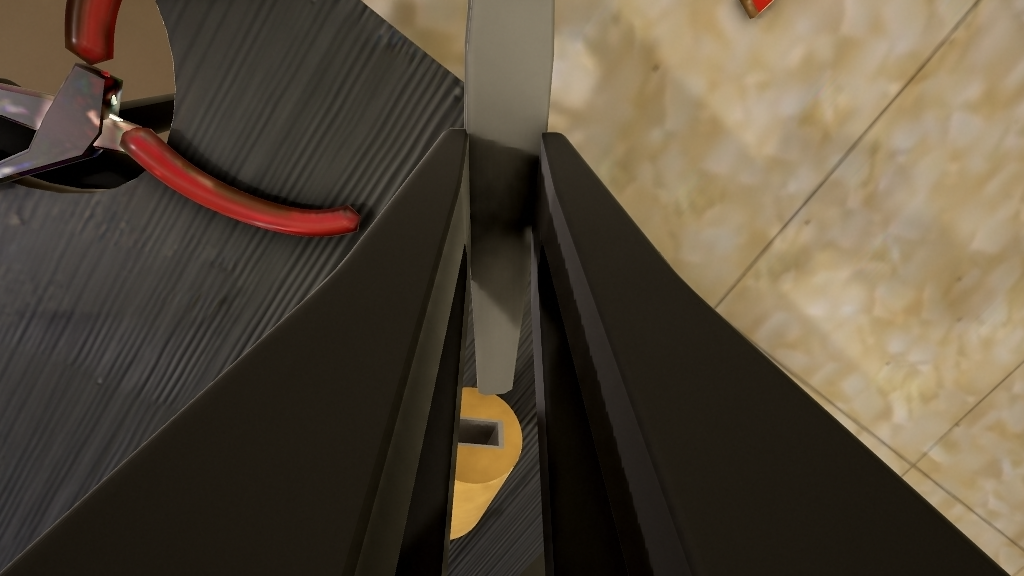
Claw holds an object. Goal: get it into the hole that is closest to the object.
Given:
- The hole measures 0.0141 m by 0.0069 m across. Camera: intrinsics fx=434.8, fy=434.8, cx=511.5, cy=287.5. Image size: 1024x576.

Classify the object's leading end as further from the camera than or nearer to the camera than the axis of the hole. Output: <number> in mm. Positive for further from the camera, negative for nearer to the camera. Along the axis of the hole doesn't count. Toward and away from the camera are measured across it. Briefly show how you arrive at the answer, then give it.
Leading end at [494, 391], hole at [473, 431]
Gap along the axis ≈ 23.3 mm
Pushed straight in, it lands at [473, 437]
Its miss has a component of 5.4 px nearer to the camera
Scale that way ≈ 3.42 px/mm
Offset = 5.4 / 3.42 = 1.6 mm
Answer: -1.6
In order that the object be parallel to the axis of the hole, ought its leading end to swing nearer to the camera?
yes
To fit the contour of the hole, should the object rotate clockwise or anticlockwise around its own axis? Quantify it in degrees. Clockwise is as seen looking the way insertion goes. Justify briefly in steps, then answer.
Across its leading end, its midline runs from [477, 393] to [511, 389]
Matched to the hole, that would run from [477, 391] to [511, 390]
So it's rolled about 7° anticlockwise
Answer: clockwise, 7 deg
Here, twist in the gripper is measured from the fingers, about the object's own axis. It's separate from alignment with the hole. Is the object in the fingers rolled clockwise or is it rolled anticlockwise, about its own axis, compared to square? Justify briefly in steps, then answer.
Across its leading end, its midline runs from [477, 393] to [511, 389]
Square in the fingers, that would run from [477, 390] to [511, 391]
So it's rolled about 8° anticlockwise
Answer: anticlockwise
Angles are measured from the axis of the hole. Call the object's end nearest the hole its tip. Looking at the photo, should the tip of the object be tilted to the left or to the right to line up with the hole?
To the left.
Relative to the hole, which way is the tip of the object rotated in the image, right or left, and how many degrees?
Right, 12 degrees
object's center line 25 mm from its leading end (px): [497, 319]
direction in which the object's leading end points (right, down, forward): [-0.05, 0.72, 0.69]
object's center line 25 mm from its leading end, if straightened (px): [526, 321]
